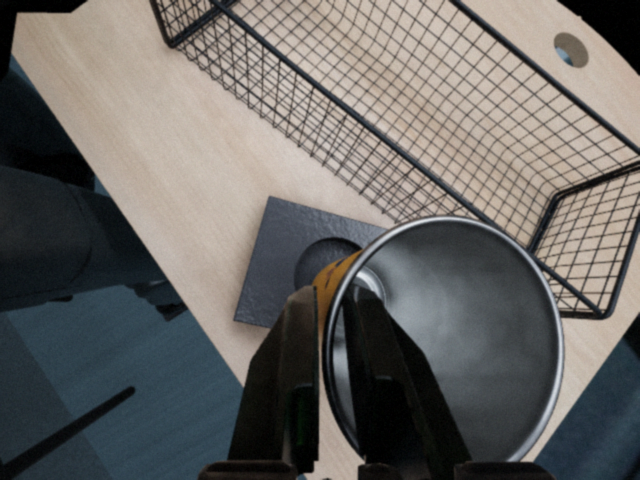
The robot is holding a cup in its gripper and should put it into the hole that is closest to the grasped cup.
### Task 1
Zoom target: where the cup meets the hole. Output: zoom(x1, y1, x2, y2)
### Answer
zoom(270, 220, 510, 460)
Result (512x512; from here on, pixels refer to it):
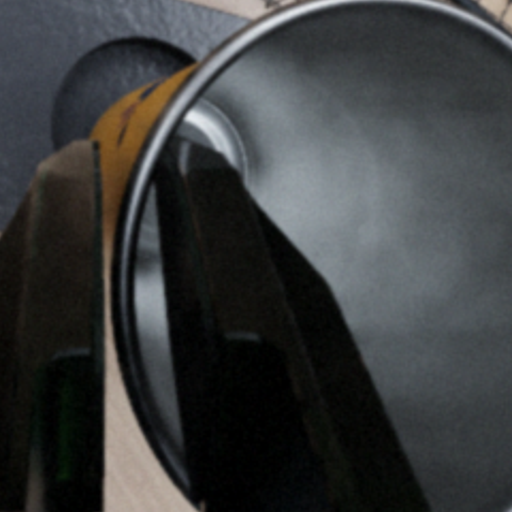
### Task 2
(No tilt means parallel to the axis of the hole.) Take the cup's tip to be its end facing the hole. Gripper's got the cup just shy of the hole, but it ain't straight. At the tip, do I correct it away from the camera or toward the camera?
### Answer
Toward
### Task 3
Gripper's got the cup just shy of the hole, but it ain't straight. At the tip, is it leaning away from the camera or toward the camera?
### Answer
Away
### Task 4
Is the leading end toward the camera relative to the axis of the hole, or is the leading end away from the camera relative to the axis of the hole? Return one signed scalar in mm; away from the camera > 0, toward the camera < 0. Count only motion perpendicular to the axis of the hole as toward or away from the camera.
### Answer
4
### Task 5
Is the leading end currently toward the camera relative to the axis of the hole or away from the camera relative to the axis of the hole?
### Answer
Away
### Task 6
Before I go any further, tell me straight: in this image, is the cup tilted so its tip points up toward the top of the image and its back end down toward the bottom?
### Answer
Yes
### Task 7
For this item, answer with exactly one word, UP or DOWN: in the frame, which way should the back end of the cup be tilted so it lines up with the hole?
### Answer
UP
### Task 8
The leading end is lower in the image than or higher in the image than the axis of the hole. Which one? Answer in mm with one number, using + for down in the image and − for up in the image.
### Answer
17
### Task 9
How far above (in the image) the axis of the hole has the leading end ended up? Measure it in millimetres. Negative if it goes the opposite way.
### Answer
-17
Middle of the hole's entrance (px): (142, 125)
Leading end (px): (168, 173)
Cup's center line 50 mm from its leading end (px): (228, 200)
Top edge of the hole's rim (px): (125, 37)
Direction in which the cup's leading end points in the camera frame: [-0.20, 0.08, 0.98]
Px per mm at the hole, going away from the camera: 2.9
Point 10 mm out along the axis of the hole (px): (150, 122)
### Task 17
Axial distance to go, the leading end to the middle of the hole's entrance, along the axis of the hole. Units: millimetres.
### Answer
Unclear at this size: probably 0 to 12 mm. A closer look would settle it.
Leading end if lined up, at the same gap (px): (145, 124)
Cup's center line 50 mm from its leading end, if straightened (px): (228, 171)
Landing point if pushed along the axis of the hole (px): (164, 174)
